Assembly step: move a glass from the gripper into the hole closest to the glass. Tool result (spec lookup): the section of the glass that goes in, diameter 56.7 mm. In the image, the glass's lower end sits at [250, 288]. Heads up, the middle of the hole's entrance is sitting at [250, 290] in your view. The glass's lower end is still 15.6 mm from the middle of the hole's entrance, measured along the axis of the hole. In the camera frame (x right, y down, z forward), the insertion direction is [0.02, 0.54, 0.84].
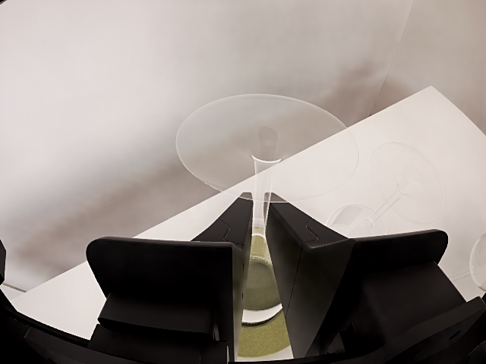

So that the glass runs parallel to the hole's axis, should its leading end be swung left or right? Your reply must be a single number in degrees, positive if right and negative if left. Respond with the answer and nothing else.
2
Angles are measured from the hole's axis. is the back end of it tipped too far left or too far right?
right
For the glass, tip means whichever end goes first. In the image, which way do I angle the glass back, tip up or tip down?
Tip up
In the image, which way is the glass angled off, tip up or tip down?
Tip down
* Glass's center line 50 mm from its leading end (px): [254, 258]
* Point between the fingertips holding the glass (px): [255, 202]
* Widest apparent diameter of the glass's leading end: 73 px
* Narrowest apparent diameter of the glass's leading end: 66 px
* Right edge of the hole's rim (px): [289, 288]
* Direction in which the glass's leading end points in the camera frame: [-0.01, 0.72, 0.70]
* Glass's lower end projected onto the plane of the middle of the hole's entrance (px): [250, 290]
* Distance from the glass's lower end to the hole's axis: 0.5 mm
